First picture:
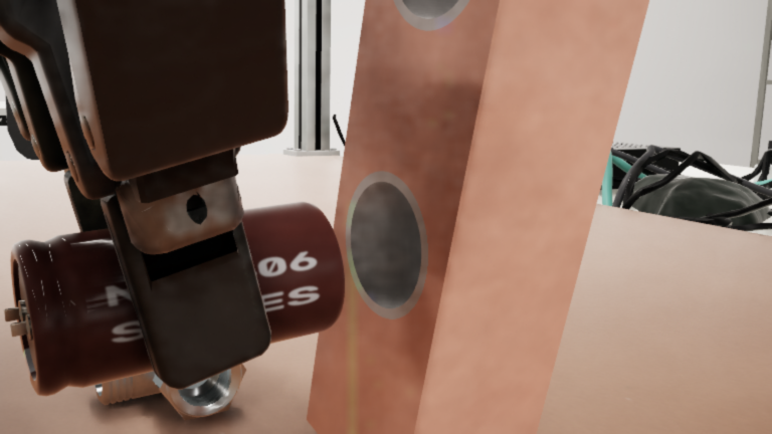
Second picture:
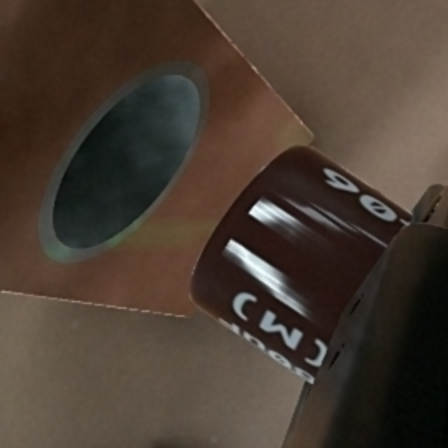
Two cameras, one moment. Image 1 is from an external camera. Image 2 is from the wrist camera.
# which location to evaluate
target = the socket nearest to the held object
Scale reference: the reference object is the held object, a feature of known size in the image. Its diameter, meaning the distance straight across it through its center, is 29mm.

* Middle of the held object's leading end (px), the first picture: (316, 265)
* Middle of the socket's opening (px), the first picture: (383, 245)
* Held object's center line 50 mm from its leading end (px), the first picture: (80, 309)
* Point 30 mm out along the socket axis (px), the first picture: (267, 257)
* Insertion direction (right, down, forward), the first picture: [0.83, -0.07, 0.55]
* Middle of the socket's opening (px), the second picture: (131, 163)
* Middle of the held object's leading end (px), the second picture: (248, 220)
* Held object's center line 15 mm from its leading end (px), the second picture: (331, 276)
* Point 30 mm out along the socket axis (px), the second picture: (298, 270)
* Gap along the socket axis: 19 mm
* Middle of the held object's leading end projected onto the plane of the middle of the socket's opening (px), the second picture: (145, 154)
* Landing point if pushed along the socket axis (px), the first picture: (387, 257)

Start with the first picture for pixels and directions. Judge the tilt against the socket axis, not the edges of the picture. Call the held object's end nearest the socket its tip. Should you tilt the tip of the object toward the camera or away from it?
away

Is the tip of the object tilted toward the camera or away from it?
toward

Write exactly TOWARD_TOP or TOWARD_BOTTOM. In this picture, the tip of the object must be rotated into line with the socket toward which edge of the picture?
TOWARD_BOTTOM

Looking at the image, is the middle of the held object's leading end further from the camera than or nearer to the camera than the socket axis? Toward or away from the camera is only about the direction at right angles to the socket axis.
Nearer

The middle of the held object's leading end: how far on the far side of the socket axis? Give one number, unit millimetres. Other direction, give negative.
-1

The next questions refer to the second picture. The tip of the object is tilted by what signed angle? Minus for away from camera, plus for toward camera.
+4.8°

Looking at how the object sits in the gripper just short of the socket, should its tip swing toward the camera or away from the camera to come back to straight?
Its tip should swing 4.8° away from the camera.
